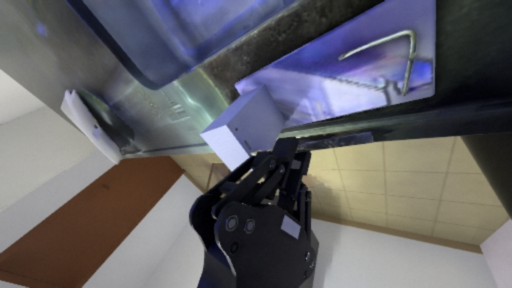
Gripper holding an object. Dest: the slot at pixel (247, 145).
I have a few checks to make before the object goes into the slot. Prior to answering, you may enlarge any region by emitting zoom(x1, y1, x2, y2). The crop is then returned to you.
zoom(210, 120, 310, 220)
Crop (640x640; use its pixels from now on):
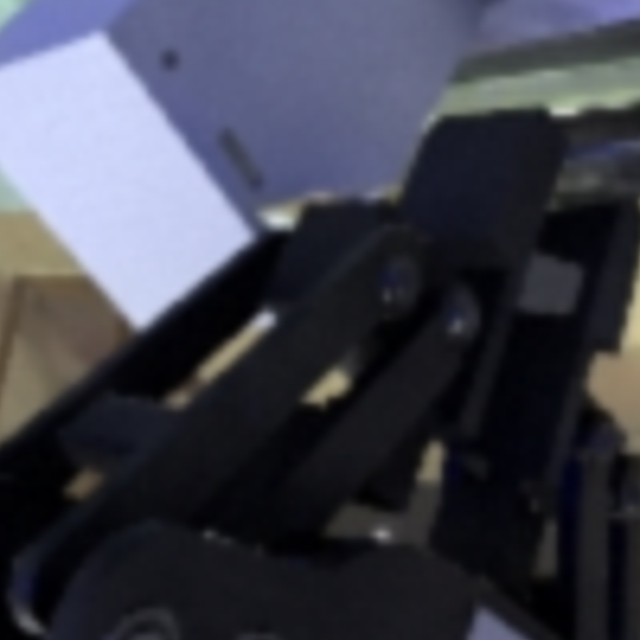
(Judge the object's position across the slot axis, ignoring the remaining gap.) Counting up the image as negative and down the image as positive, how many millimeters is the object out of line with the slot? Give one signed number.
+10.0 mm
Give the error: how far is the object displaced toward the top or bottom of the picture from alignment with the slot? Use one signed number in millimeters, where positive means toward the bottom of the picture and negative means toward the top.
+10.0 mm
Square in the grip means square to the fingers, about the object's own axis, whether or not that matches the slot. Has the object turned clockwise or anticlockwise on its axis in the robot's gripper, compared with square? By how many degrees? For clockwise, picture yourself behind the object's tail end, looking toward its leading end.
Can't tell exactly from this view: probably between 4 degrees clockwise and 32 degrees anticlockwise. I'd look again from closer, or from another side.
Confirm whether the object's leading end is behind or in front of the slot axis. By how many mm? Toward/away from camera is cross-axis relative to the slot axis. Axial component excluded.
behind, 3.5 mm
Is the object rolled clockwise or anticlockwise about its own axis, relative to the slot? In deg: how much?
Can't tell exactly from this view: somewhere between 1 degree anticlockwise and 37 degrees anticlockwise. I'd look again from closer, or from another side.
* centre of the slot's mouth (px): [241, 160]
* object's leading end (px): [274, 224]
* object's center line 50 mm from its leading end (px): [588, 177]
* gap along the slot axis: 1.1 mm
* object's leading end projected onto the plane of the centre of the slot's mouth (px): [268, 225]
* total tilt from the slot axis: 1 degree
